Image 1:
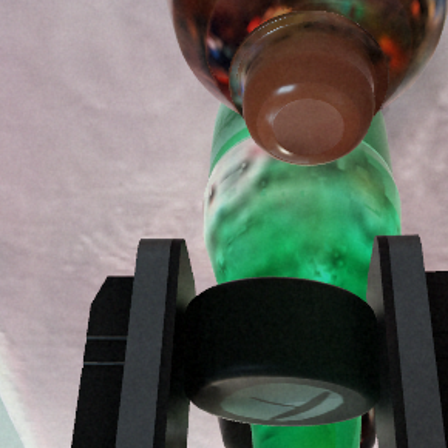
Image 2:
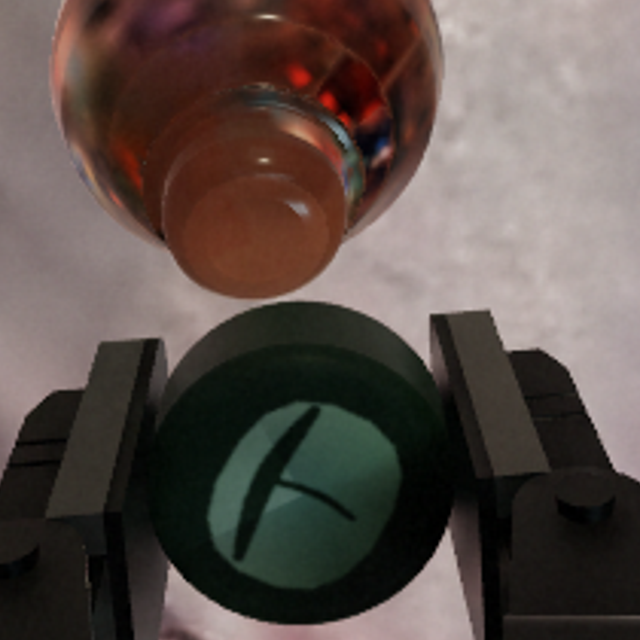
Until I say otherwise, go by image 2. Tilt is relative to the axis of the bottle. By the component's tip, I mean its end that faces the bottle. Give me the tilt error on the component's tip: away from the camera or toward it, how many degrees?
Away from the camera, 15.6°
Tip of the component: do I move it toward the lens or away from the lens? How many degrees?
Toward the lens, 15.6°
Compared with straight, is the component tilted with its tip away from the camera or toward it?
It's tilted with its tip away from the camera.
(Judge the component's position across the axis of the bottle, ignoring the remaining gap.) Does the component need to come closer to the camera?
No.
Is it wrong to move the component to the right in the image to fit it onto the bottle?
Yes
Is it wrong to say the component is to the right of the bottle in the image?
No
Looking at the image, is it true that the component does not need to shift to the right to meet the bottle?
Yes
